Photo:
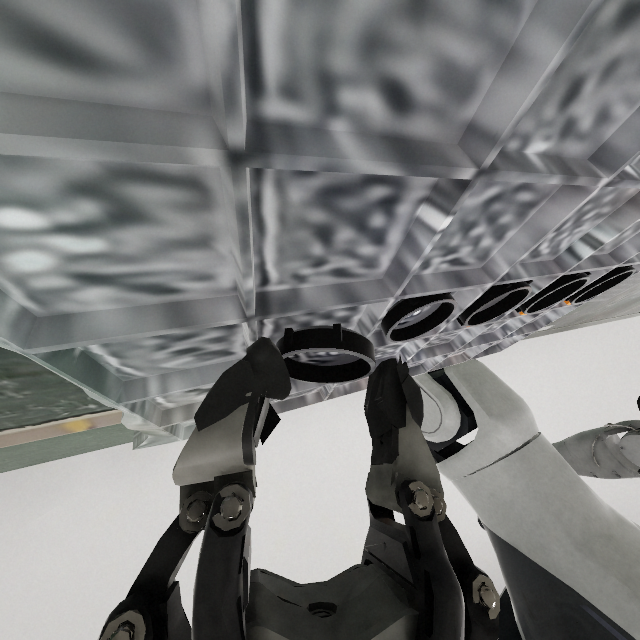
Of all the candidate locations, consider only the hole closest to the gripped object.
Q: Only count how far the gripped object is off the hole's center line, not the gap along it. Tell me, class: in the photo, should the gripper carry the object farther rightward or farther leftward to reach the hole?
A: It should carry it farther leftward.
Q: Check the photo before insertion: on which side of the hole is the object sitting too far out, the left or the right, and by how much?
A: The right, 1.8 mm
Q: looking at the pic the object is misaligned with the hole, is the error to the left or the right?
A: to the right
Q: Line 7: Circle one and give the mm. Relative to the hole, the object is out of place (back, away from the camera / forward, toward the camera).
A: Forward, toward the camera, 10.7 mm
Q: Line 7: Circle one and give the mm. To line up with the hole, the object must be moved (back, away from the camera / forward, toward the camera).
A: Back, away from the camera, 10.7 mm
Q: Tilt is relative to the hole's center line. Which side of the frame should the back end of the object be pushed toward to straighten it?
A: Right
